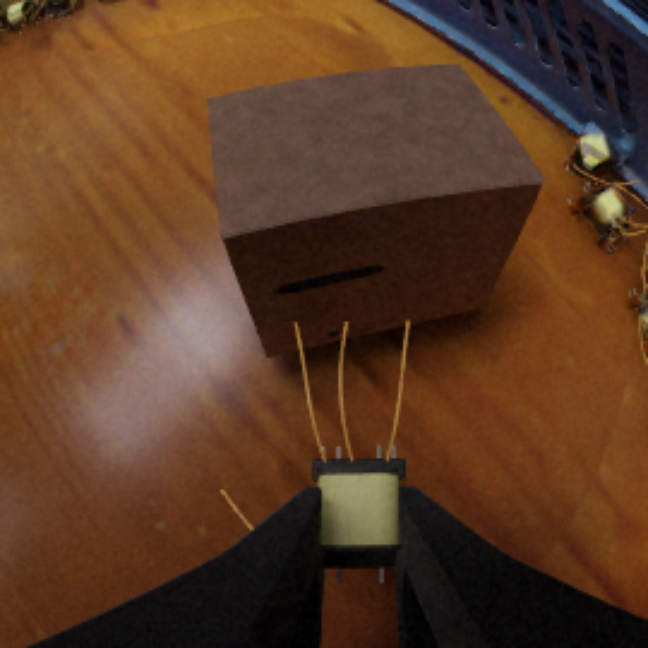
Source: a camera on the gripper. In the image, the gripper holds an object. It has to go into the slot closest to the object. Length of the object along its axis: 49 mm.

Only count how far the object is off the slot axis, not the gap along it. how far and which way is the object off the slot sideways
2.0 mm right
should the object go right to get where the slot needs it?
no
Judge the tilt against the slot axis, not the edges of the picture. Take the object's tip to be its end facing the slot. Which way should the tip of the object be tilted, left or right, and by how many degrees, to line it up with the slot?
Left, 15 degrees
